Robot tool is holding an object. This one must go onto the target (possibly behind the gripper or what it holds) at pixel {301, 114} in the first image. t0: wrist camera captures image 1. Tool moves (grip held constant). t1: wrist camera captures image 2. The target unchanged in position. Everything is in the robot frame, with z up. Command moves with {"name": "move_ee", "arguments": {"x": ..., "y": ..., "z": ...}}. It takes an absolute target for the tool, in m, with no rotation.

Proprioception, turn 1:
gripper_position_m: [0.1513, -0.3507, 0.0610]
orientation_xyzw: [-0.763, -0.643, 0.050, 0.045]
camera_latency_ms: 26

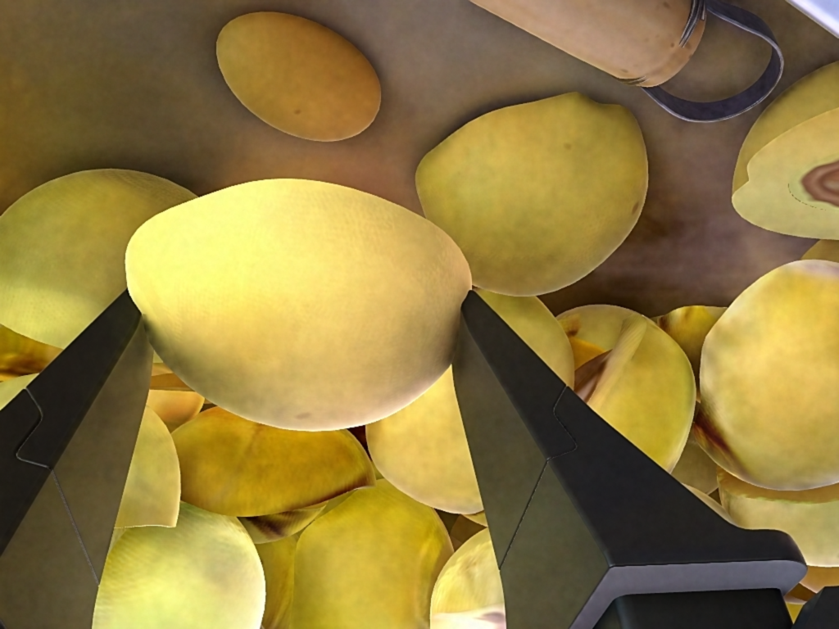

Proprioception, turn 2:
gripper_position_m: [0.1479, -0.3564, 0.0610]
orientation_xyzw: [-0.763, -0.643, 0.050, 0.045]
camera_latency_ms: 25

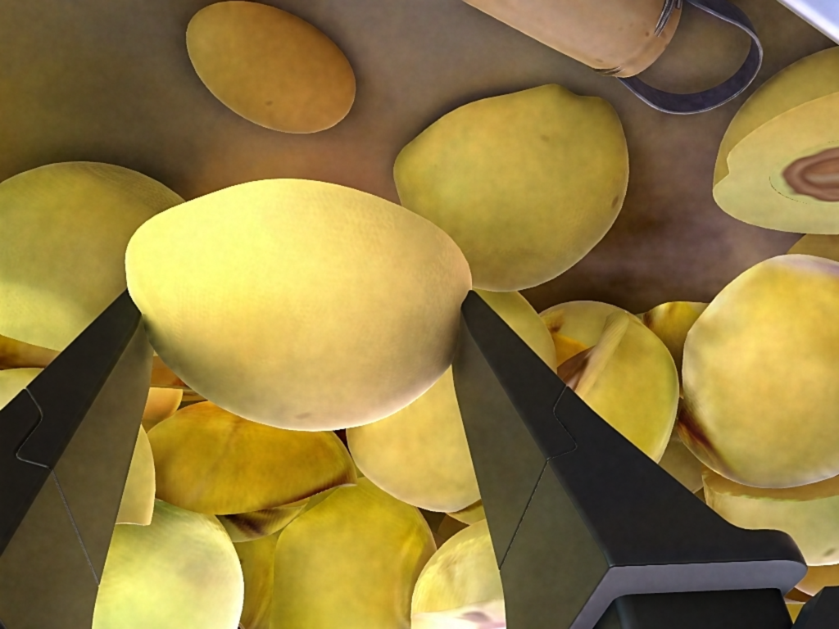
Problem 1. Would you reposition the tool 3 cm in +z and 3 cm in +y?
{"name": "move_ee", "arguments": {"x": 0.1479, "y": -0.3264, "z": 0.0910}}
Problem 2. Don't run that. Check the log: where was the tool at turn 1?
[0.1513, -0.3507, 0.0610]
